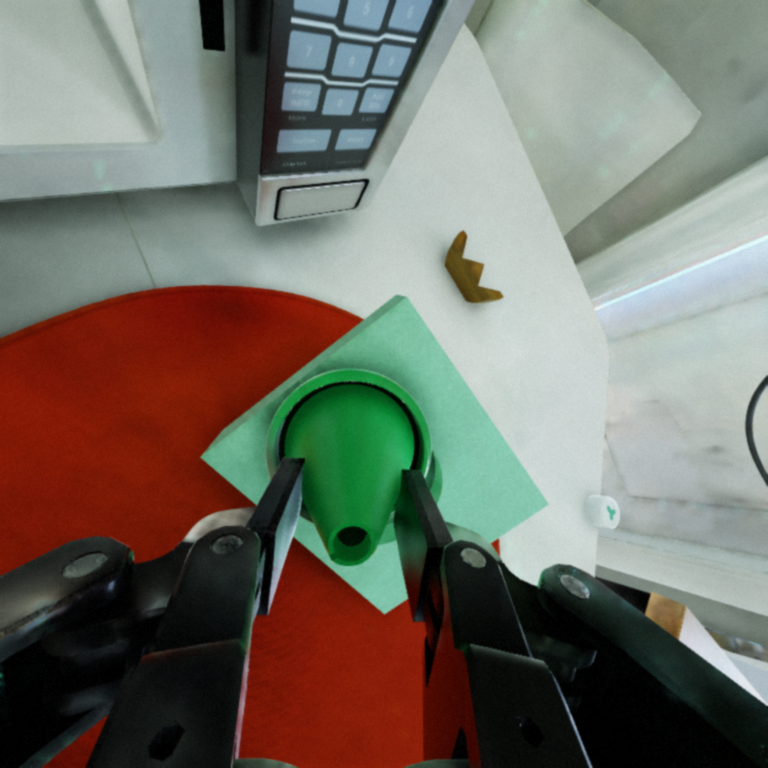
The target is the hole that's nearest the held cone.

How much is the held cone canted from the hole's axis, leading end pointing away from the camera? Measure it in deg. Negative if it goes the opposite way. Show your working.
If it were straight, the held cone would be seen about 29° from end-on
It's seen about 19° from end-on
Its tail end leans 29 - 19 = 10° closer to the camera, so its leading end points farther from the camera
Final answer: 10

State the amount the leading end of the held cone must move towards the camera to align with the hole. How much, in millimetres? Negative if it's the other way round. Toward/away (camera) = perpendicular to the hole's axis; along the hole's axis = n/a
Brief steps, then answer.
Leading end at [350, 445], hole at [373, 489]
Gap along the axis ≈ 9.0 mm
Pushed straight in, it lands at [350, 436]
Its miss has a component of 55.7 px closer to the camera
Scale that way ≈ 1.75 px/mm
Offset = 55.7 / 1.75 = 31.8 mm
Final answer: -31.8

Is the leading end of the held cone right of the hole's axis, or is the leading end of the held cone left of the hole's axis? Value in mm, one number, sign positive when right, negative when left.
-8.7
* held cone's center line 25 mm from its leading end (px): [351, 467]
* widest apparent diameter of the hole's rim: 143 px
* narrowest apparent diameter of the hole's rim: 119 px
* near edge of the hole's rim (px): [367, 425]
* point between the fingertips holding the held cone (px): [349, 490]
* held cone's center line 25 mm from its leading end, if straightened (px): [352, 478]
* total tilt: 10°
